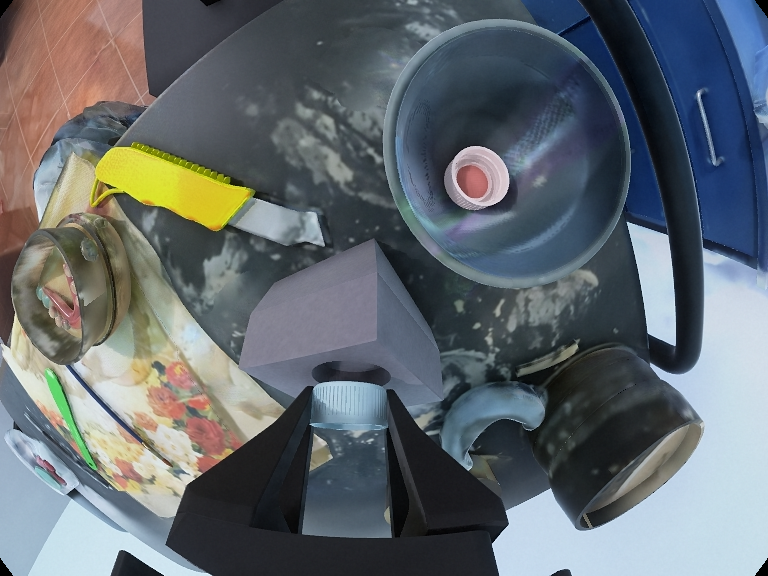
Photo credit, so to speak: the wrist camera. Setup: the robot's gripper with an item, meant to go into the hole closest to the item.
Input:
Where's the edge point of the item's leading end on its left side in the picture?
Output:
[313, 387]
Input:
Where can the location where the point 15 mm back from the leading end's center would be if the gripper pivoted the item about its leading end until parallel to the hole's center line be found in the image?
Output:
[348, 423]
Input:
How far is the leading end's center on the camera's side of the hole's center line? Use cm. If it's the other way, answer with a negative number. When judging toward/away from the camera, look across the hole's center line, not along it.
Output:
0.0
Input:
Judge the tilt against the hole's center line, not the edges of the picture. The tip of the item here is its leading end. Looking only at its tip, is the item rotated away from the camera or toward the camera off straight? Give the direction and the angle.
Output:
Toward the camera, 8°
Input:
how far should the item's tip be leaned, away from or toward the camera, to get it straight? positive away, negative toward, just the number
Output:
+8°
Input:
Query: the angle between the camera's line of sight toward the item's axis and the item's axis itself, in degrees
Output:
78°
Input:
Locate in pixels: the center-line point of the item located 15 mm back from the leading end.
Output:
[348, 424]
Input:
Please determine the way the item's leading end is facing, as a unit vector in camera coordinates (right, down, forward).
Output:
[0.00, -0.87, 0.50]
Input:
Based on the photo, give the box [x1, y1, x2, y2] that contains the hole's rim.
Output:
[311, 360, 391, 390]
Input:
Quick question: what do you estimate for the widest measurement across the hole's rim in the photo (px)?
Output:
80 px
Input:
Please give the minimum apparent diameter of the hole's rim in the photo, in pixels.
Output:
30 px
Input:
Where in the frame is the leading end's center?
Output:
[349, 389]
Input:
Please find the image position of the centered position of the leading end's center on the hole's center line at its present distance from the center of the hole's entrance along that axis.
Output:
[350, 389]
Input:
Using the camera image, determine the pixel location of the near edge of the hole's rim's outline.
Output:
[351, 360]
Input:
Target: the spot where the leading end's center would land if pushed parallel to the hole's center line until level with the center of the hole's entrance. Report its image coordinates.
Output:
[350, 377]
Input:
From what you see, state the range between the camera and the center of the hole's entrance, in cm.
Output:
13.8 cm
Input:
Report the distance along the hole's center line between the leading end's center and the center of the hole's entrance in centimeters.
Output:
0.5 cm
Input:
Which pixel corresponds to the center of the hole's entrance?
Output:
[350, 377]
